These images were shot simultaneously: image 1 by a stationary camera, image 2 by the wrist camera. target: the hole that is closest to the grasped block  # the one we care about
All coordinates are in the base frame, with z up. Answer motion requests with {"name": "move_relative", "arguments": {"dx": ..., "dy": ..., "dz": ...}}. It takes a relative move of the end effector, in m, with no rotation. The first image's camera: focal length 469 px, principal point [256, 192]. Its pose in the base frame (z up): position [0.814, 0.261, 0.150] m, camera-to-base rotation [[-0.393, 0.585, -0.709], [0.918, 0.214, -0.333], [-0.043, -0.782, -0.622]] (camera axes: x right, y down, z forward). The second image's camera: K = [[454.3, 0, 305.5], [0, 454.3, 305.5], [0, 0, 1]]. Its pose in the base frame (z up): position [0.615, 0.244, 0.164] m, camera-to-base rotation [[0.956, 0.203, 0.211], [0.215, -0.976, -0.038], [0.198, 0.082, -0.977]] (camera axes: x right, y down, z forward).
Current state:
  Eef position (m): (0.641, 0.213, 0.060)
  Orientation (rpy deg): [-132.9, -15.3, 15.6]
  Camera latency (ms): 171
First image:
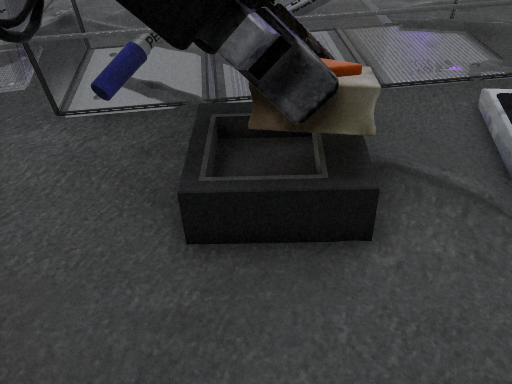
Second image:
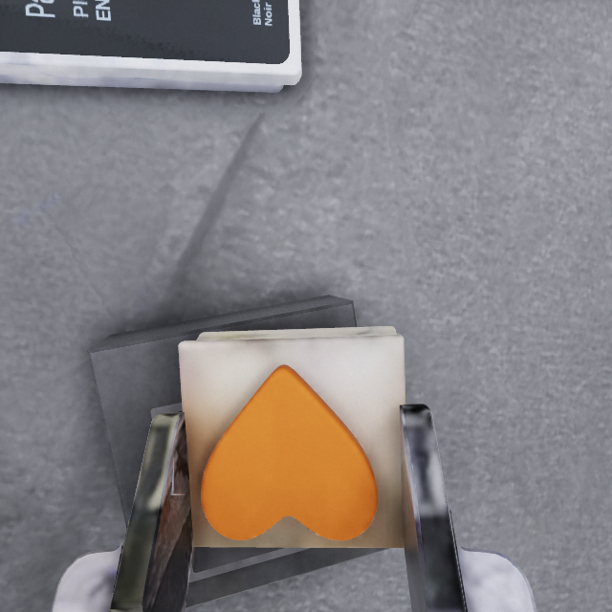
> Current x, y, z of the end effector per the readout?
(0.641, 0.213, 0.060)
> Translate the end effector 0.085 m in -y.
{"name": "move_relative", "arguments": {"dx": 0.000, "dy": -0.085, "dz": 0.000}}
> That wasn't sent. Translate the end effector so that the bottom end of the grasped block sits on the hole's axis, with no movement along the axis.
{"name": "move_relative", "arguments": {"dx": -0.002, "dy": -0.024, "dz": 0.000}}
